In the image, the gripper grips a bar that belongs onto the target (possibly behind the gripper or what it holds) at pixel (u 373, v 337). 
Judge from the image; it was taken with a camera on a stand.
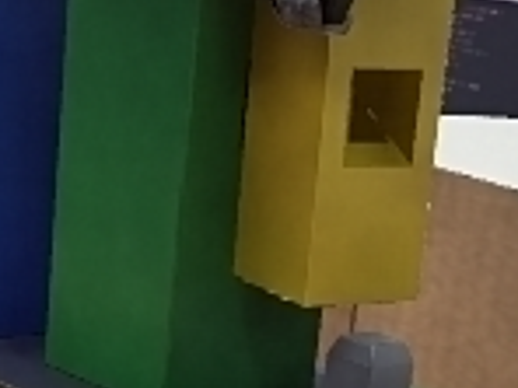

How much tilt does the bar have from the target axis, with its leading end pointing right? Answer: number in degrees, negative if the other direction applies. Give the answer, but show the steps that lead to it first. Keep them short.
Leading end at (324, 288)
20 mm back along its center line: (344, 89)
If it were straight, that would be at (347, 89)
The difference has a component of 3.2 px left
At about 10.1 px/mm, that's 3.2 / 10.1 = 0.3 mm
Its back end leans asin(0.3 / 20) = 1° that way, so its leading end points right
Answer: +1

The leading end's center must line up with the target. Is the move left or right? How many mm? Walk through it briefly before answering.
Leading end at (324, 288), target at (373, 337)
Gap along the axis ≈ 2.9 mm
Pushed straight on, it lands at (321, 315)
Its miss has a component of 54.2 px left
Scale that way ≈ 9.85 px/mm
Offset = 54.2 / 9.85 = 5.5 mm
Answer: Right, 5.5 mm

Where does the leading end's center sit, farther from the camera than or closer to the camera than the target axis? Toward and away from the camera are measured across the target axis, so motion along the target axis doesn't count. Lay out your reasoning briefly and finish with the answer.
Leading end at (324, 288), target at (373, 337)
Gap along the axis ≈ 2.9 mm
Pushed straight on, it lands at (321, 315)
Its miss has a component of 15.7 px farther from the camera
Scale that way ≈ 2.02 px/mm
Offset = 15.7 / 2.02 = 7.8 mm
Answer: Farther

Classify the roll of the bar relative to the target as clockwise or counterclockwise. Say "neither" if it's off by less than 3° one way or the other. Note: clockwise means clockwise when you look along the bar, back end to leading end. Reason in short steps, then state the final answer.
Across its leading end, its midline runs from (266, 291) to (379, 285)
Matched to the target, that would run from (273, 294) to (373, 283)
So it's rolled about 9° clockwise
Answer: Clockwise

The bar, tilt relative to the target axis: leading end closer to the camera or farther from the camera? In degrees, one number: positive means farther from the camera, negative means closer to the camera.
+2

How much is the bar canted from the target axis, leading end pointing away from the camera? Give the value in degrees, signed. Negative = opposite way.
+2
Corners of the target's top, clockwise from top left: (332, 333), (373, 329), (414, 342), (372, 346)
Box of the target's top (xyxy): [332, 329, 414, 346]
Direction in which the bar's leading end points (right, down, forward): [-0.07, 0.92, 0.38]
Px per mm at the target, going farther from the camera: 2.1
